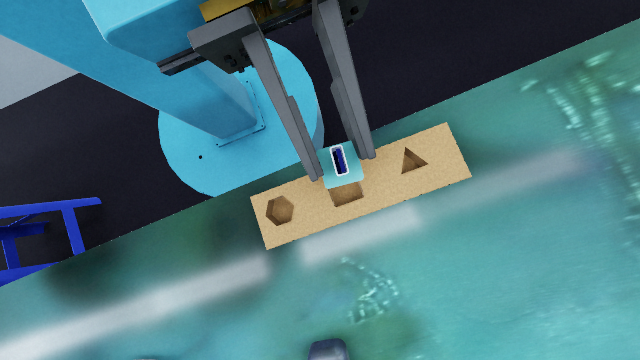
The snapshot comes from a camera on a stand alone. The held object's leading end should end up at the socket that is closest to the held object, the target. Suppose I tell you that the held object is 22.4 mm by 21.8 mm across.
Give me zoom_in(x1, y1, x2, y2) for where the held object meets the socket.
zoom_in(280, 90, 410, 220)
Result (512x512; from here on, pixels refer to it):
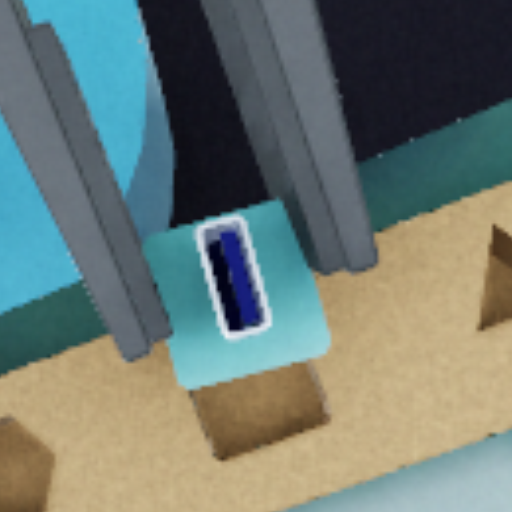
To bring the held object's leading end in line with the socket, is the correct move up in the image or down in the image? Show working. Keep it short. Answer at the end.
Leading end at (235, 296), socket at (251, 381)
Gap along the axis ≈ 34.1 mm
Pushed straight in, it lands at (239, 326)
Its miss has a component of 55.5 px up in the image
Scale that way ≈ 5.45 px/mm
Offset = 55.5 / 5.45 = 10.2 mm
So: down
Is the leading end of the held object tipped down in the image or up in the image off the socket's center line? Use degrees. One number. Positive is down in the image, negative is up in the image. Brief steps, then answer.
Leading end at (235, 296)
20 mm back along its center line: (236, 280)
If it were straight, that would be at (232, 268)
The difference has a component of 11.5 px down in the image
At about 8.41 px/mm, that's 11.5 / 8.41 = 1.4 mm
Its upper end leans asin(1.4 / 20) = 4° that way, so its leading end points up in the image
So: -4
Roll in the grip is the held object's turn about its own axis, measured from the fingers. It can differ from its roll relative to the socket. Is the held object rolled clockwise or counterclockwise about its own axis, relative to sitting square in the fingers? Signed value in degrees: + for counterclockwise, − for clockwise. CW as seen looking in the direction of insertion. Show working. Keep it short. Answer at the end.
Across its leading end, its midline runs from (161, 316) to (311, 275)
Square in the fingers, that would run from (164, 324) to (308, 267)
So it's rolled about 6° clockwise
So: -6
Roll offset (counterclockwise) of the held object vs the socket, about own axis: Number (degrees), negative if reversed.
-6
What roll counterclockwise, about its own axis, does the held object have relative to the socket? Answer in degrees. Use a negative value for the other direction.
-6
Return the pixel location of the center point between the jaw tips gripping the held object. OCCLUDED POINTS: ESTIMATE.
(238, 294)
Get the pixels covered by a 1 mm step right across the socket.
5.5
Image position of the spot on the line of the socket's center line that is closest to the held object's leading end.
(251, 367)
